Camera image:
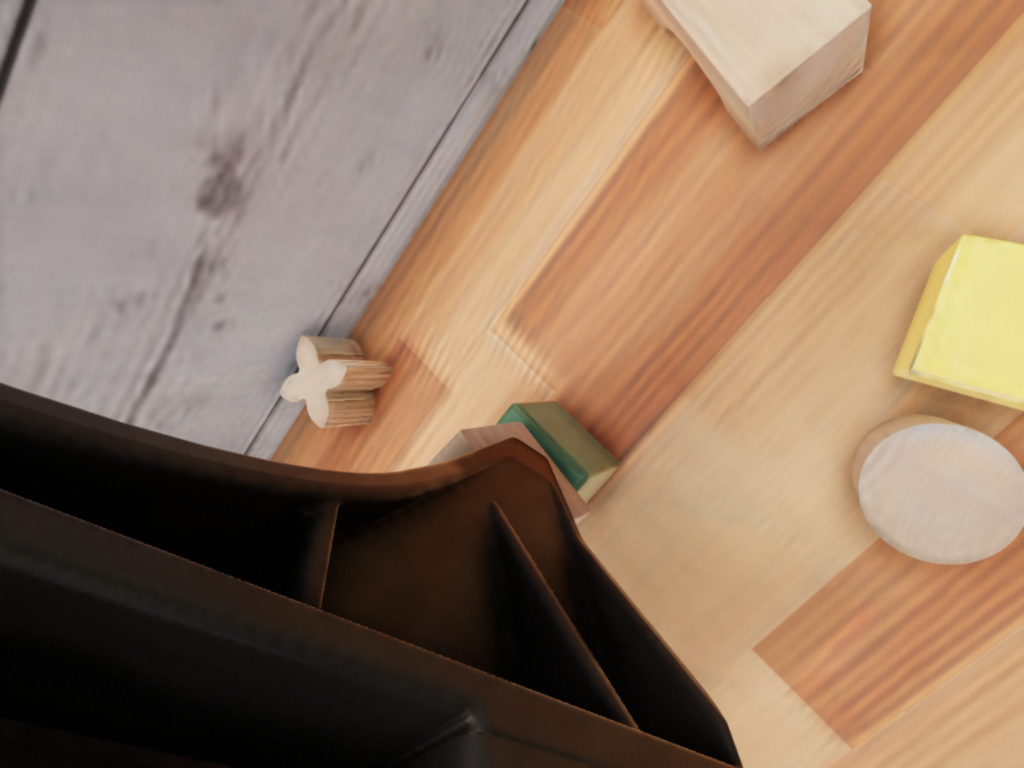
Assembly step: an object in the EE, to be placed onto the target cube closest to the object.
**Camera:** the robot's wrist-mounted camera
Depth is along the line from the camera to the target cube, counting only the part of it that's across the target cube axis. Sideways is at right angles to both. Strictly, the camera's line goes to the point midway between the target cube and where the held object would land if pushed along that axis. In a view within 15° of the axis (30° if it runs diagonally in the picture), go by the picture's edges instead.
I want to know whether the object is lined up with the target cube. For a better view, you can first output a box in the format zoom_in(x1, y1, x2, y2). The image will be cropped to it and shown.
zoom_in(340, 340, 660, 660)
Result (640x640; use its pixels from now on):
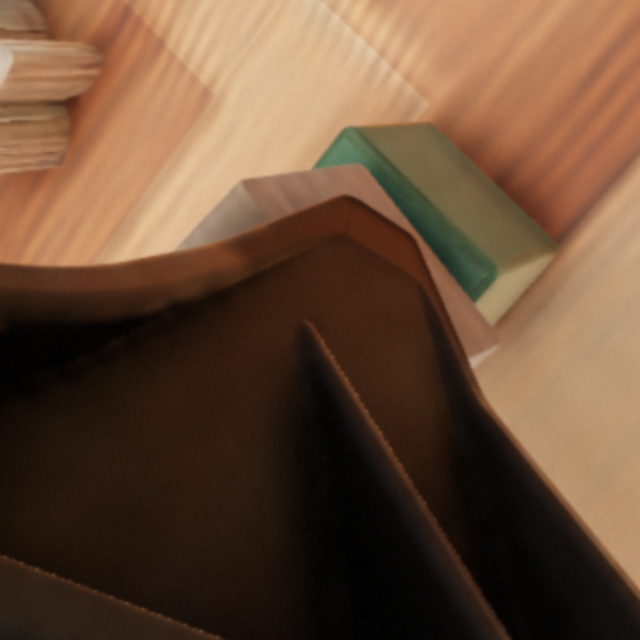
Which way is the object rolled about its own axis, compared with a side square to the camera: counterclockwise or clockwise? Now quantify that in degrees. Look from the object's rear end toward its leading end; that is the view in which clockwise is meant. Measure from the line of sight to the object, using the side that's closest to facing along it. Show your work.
Across its leading end, its midline runs from (290, 232) to (424, 410)
Square to the camera, that would run from (316, 214) to (396, 427)
So it's rolled about 19° counterclockwise
So: Counterclockwise, 19 deg
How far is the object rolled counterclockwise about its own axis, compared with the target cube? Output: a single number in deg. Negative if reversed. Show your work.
Across its leading end, its midline runs from (290, 232) to (424, 410)
Matched to the target cube, that would run from (283, 240) to (433, 402)
So it's rolled about 6° clockwise
So: -6
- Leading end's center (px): (355, 319)
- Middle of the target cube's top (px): (356, 271)
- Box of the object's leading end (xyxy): [223, 160, 505, 475]
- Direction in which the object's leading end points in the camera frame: [0.48, -0.01, 0.88]
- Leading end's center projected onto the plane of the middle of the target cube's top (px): (374, 311)
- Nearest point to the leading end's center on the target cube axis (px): (337, 277)
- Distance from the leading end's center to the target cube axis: 5.9 mm
